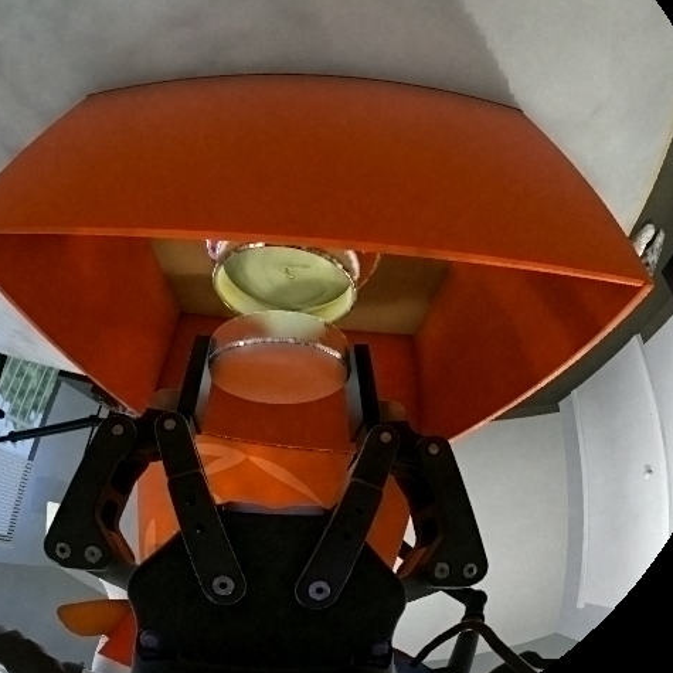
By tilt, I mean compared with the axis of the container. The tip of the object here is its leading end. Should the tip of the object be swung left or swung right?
It should be swung right.
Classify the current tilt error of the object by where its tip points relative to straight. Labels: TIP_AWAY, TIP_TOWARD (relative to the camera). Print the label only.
TIP_AWAY
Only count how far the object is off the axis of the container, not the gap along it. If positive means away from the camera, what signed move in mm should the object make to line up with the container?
-29.5 mm
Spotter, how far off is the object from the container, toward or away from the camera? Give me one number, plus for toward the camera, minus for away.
-29.5 mm
